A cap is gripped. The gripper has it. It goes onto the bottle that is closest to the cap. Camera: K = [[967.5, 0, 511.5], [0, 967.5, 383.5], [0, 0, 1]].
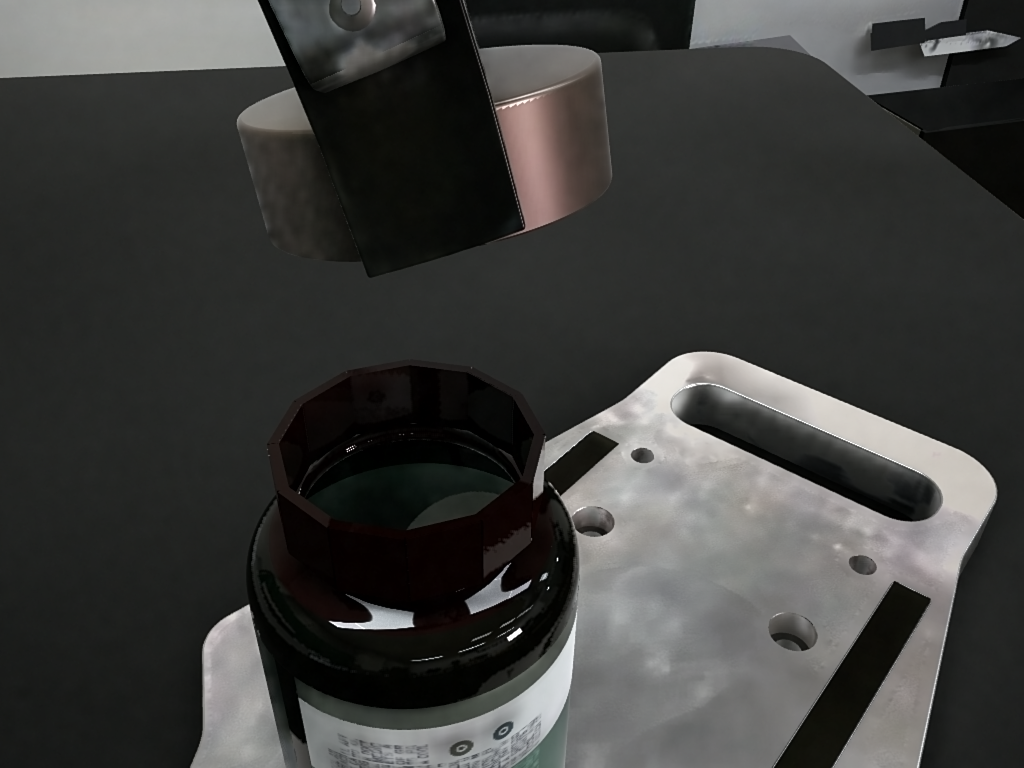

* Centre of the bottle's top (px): (407, 438)
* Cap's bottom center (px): (440, 198)
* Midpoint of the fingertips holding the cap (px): (452, 202)
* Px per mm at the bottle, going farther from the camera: 3.7
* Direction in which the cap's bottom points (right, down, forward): [0.15, 0.88, 0.45]

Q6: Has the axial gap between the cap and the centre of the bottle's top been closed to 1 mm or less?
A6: No
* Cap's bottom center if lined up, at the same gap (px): (392, 228)
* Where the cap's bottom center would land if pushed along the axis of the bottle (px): (447, 404)

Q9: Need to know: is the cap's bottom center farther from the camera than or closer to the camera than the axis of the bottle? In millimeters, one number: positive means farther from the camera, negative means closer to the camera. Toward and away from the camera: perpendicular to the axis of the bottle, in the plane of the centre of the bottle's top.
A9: 9

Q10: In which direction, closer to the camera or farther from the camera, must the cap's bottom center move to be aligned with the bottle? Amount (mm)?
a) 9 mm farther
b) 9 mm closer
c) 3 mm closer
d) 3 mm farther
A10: b

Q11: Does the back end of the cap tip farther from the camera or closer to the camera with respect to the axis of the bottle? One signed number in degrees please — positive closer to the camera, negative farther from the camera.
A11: -11

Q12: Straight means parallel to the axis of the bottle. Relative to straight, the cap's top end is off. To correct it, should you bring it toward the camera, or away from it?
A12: toward

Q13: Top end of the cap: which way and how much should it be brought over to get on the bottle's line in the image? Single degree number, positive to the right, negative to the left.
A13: 8°

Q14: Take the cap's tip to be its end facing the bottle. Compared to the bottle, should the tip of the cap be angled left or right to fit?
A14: Left.
